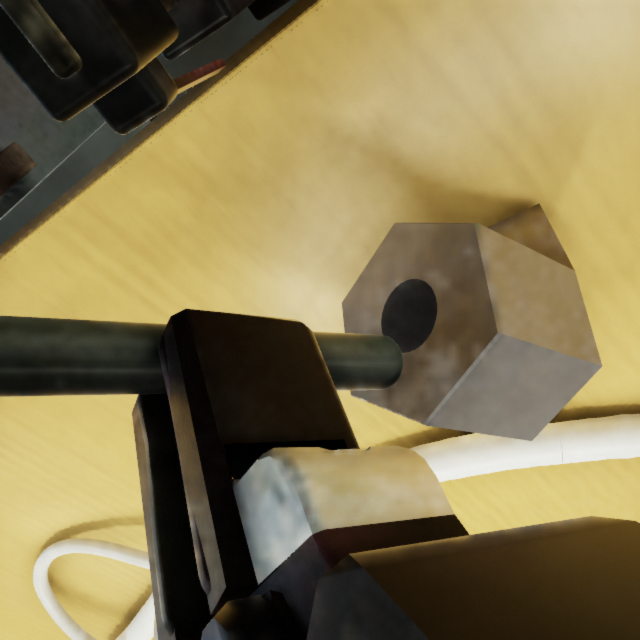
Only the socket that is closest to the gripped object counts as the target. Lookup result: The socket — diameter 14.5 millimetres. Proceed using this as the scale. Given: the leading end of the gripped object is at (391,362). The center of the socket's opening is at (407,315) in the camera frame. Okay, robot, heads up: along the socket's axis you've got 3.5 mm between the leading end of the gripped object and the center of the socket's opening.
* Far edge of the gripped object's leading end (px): (376,357)
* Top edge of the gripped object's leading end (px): (395,338)
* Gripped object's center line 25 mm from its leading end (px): (273,360)
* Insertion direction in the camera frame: [0.78, 0.21, 0.59]
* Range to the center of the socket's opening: 11.3 cm
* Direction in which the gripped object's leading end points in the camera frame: [0.83, 0.05, 0.56]
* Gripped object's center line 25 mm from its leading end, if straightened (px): (280,337)
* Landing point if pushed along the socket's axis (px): (404,365)
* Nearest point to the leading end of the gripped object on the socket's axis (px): (395,311)

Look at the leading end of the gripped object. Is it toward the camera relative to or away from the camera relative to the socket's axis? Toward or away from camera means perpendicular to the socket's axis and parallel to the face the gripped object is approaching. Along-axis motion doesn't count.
Toward

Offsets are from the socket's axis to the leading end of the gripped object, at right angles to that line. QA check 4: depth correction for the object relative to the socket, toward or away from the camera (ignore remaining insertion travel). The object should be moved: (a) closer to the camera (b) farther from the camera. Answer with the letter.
b

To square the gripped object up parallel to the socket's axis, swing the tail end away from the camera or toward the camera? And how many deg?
1° toward

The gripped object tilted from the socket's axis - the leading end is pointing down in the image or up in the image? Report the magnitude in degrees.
9° up
